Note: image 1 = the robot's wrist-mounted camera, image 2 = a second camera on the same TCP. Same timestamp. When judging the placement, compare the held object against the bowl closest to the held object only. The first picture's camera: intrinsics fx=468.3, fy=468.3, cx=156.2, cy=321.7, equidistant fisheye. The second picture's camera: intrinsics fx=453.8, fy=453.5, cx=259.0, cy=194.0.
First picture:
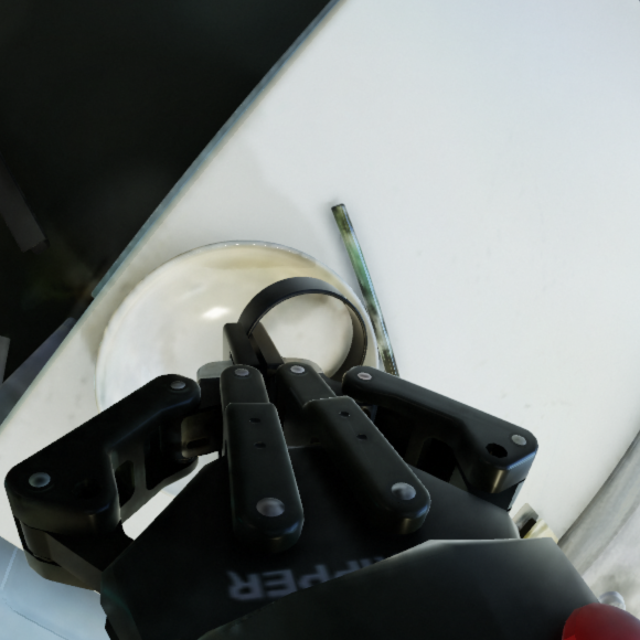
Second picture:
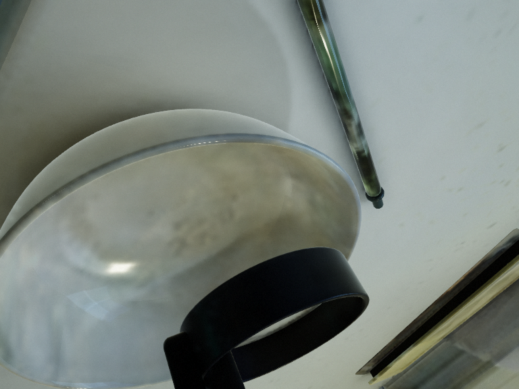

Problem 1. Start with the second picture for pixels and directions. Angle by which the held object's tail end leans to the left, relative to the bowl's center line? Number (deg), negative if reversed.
-0.3
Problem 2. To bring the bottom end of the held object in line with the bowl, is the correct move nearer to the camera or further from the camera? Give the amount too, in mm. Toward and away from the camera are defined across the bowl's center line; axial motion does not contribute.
further, 32.1 mm
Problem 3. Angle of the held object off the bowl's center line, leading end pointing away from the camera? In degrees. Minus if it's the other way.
-10.5
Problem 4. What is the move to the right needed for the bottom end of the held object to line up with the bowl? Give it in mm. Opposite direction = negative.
-19.7
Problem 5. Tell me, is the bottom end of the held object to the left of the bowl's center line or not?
no
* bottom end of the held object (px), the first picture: (295, 337)
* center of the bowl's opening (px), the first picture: (241, 390)
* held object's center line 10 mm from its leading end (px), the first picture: (303, 349)
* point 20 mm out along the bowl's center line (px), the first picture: (249, 407)
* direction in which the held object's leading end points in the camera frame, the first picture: [-0.05, -0.40, 0.91]
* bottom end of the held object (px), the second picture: (264, 297)
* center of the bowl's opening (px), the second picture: (193, 289)
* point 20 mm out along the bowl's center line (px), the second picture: (210, 335)
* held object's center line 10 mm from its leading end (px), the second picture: (280, 330)
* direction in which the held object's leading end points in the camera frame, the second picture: [-0.42, -0.76, 0.50]
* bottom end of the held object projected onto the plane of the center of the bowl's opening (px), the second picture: (223, 215)
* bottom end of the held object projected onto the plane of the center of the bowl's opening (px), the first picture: (273, 318)
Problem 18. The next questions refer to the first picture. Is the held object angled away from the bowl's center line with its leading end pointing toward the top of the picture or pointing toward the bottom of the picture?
up
